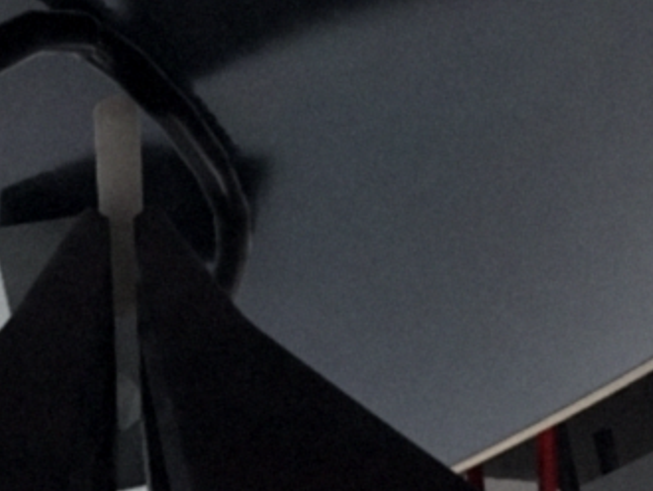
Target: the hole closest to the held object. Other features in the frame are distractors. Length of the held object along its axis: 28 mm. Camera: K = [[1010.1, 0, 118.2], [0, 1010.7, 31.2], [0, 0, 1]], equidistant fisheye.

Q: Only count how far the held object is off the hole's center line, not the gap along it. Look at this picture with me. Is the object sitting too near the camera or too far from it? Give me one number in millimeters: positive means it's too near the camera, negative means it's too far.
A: -4 mm

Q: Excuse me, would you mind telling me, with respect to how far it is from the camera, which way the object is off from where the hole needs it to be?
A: Too far from the camera

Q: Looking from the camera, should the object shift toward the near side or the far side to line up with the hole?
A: Near side

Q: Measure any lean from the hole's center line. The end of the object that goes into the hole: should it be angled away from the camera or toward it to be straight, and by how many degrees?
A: Away from the camera, 15°

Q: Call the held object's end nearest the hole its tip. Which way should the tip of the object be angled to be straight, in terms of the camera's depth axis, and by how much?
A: Away from the camera, 15°

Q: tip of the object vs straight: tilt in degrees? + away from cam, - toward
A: -15°

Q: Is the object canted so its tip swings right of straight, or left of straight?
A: Right

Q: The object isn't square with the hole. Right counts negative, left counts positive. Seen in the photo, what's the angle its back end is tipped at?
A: 12°

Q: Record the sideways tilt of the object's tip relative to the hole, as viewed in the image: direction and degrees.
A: Right, 12°
